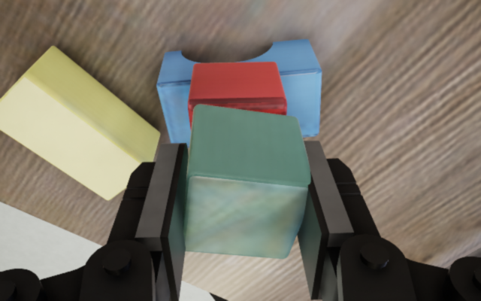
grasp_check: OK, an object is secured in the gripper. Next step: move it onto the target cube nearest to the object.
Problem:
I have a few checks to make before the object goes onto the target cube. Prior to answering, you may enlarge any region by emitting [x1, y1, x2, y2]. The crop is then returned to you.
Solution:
[130, 40, 320, 230]
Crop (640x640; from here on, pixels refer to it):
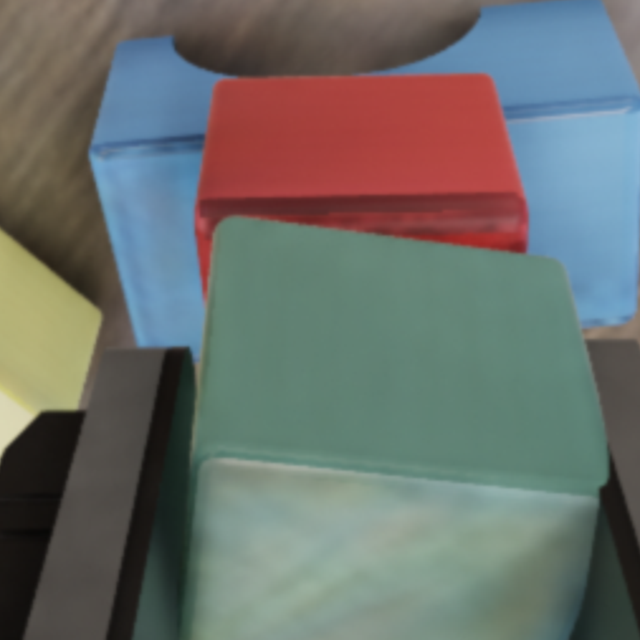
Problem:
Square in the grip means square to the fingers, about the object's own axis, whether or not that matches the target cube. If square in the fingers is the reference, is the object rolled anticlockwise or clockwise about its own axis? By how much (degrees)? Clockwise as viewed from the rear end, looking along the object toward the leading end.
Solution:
Clockwise, 10.2°
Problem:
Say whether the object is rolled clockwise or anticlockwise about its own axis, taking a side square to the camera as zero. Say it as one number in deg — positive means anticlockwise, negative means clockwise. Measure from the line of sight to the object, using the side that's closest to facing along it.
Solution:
-11.8
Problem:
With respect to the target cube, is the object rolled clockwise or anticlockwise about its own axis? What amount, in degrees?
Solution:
Clockwise, 10.8°
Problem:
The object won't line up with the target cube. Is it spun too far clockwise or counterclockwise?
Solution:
It's spun 10.8° too far clockwise.
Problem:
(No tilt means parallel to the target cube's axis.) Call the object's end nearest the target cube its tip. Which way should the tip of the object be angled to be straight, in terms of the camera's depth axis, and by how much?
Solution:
Away from the camera, 3.7°
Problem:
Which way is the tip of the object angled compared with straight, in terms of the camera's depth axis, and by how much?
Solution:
Toward the camera, 3.7°
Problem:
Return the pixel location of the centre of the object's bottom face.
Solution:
(368, 364)
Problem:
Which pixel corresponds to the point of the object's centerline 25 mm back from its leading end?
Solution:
(377, 572)
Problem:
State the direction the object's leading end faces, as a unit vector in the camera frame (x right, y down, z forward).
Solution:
[-0.03, -0.64, 0.77]
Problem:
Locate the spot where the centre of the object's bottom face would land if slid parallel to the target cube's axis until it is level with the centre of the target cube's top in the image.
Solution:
(367, 355)
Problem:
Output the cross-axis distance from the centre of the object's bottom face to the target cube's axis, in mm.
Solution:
0 mm
